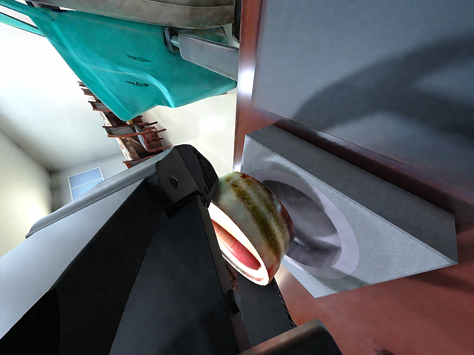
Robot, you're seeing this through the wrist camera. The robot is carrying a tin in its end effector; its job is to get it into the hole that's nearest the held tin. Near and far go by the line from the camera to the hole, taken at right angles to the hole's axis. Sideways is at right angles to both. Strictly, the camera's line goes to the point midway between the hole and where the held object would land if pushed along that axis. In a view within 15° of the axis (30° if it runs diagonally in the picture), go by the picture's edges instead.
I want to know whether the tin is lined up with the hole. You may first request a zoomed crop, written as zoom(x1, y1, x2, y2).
zoom(160, 90, 390, 320)
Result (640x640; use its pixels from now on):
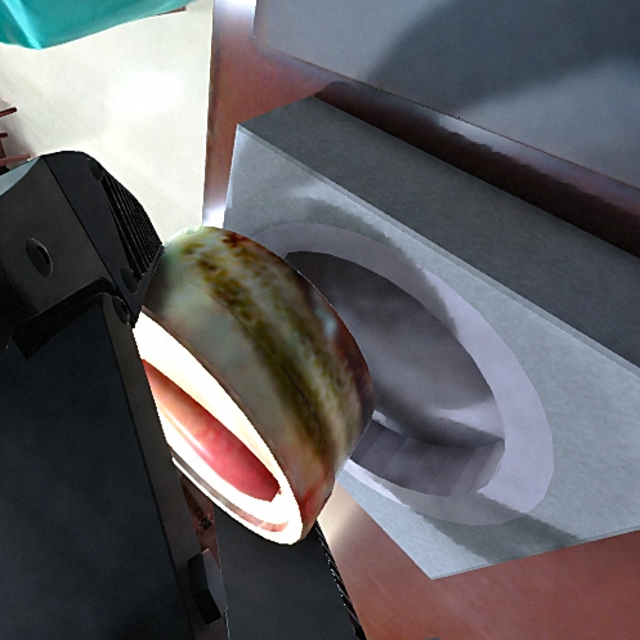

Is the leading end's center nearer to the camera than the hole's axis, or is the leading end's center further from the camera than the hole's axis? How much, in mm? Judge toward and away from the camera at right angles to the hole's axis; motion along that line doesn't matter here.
Further, 5 mm

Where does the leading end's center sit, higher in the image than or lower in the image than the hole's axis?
Higher

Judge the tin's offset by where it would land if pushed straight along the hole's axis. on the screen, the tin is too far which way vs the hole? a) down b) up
b

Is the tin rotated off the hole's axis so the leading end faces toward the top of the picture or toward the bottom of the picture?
Up

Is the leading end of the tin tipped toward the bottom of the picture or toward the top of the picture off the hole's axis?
Up
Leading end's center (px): [251, 336]
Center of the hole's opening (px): [344, 373]
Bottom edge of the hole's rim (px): [458, 496]
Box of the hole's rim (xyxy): [246, 250, 503, 495]
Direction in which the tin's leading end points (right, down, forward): [0.67, -0.50, 0.55]
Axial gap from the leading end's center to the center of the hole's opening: 12 mm
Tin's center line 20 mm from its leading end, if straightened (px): [201, 376]
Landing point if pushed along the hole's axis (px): [277, 315]
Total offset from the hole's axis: 26 mm
